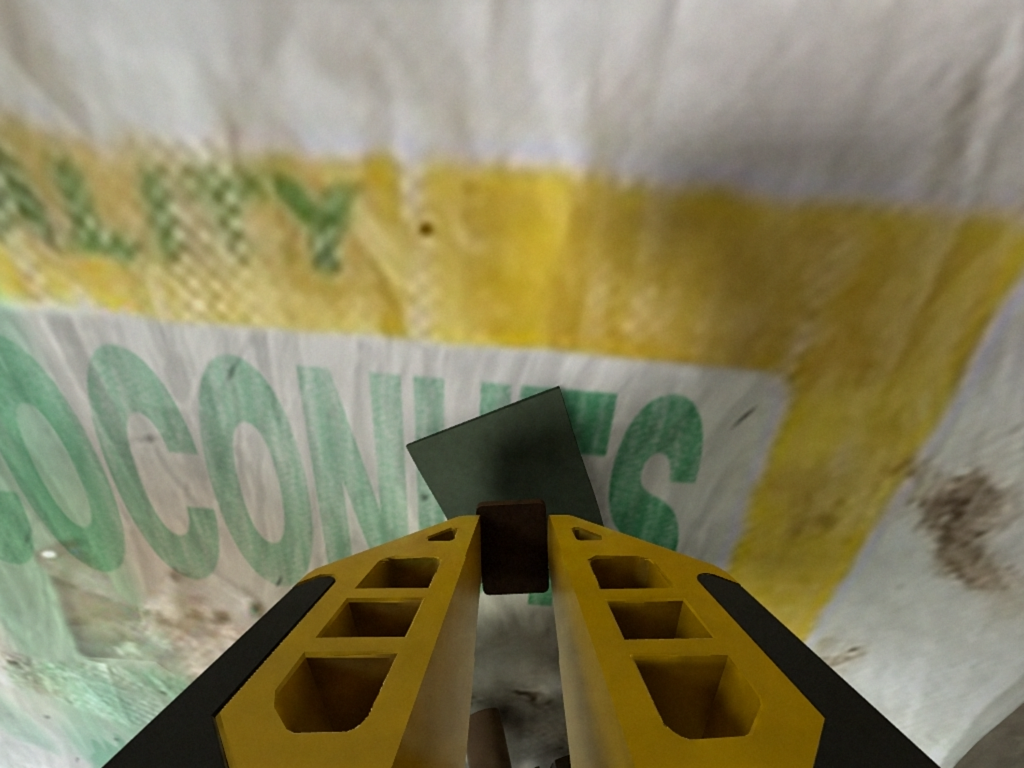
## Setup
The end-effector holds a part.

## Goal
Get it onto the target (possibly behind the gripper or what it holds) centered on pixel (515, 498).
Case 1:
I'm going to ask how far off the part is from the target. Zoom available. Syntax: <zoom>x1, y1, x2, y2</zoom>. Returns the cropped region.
<zoom>310, 240, 770, 700</zoom>
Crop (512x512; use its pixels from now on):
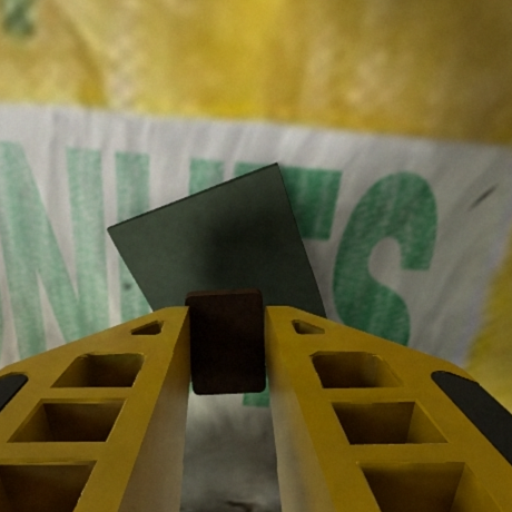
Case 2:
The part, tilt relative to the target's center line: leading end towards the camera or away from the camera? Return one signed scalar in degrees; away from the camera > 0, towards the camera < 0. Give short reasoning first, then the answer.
Leading end at (226, 340)
10 mm back along its center line: (226, 372)
If it were straight, that would be at (225, 380)
The difference has a component of 6.8 px towards the camera
At about 3.76 px/mm, that's 6.8 / 3.76 = 1.8 mm
Its back end leans asin(1.8 / 10) = 10° that way, so its leading end points away from the camera
Answer: 10
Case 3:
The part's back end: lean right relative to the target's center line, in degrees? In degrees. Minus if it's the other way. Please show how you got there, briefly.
Leading end at (226, 340)
10 mm back along its center line: (226, 372)
If it were straight, that would be at (225, 380)
The difference has a component of 0.9 px right
At about 5.2 px/mm, that's 0.9 / 5.2 = 0.2 mm
Its back end leans asin(0.2 / 10) = 1° that way, so its leading end points left
Answer: 1
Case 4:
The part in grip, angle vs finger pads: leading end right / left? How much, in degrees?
Unclear from this view: somewhere between 19° left and 9° right. I'd look again from closer, or from another side.
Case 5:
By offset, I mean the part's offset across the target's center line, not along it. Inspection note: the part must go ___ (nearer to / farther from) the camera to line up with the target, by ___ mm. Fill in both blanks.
Farther from, 5.8 mm
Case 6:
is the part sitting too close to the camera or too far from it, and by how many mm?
too close to the camera, 5.8 mm
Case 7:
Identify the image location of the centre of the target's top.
(228, 287)
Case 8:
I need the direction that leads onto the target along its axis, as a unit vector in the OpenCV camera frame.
[0.02, -0.40, 0.92]
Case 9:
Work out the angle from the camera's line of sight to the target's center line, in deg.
40
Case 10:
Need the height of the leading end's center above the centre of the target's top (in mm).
24.1
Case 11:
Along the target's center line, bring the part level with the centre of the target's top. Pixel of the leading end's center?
(228, 269)
